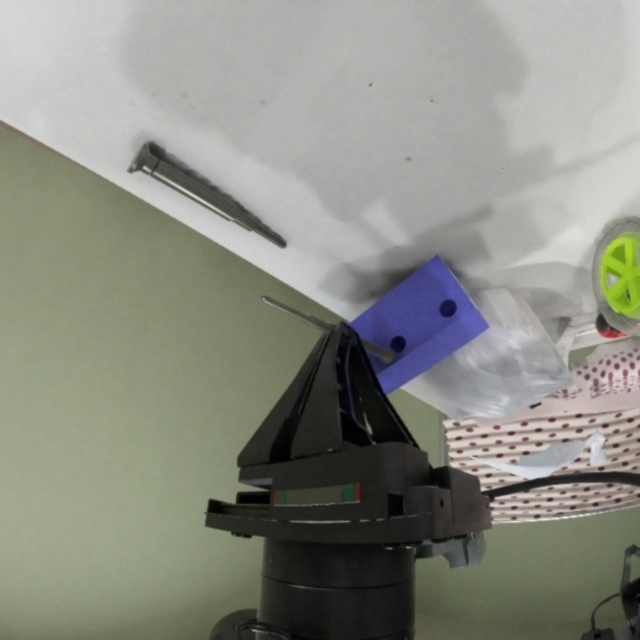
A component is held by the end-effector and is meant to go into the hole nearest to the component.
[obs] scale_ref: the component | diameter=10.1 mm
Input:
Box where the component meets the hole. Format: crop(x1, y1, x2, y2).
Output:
crop(350, 300, 450, 400)
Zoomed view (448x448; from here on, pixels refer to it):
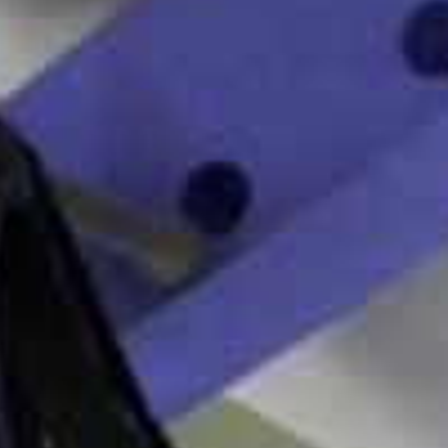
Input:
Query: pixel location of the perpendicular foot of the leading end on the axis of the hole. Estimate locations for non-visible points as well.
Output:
[210, 196]
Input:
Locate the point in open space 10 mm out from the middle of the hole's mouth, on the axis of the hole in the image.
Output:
[179, 181]
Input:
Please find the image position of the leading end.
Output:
[172, 250]
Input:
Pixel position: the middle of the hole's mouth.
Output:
[214, 199]
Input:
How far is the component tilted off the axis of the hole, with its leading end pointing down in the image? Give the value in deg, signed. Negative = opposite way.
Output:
1
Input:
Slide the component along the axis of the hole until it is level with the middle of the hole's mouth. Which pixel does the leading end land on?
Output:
[176, 252]
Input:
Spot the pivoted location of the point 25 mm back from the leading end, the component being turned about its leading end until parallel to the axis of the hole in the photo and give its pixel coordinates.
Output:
[74, 209]
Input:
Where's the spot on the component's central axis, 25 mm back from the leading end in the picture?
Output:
[72, 204]
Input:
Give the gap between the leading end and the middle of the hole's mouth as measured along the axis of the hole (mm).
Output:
1 mm
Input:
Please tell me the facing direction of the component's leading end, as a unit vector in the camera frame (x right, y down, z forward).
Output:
[0.67, 0.32, 0.67]
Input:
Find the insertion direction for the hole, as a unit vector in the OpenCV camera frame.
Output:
[0.67, 0.30, 0.69]
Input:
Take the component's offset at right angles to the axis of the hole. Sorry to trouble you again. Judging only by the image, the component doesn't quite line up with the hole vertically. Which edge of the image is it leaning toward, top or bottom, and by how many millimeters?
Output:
Bottom, 9 mm
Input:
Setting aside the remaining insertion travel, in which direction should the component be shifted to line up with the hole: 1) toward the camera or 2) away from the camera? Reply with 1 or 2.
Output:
1
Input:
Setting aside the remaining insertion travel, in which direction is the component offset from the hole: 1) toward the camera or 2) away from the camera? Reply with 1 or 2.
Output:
2
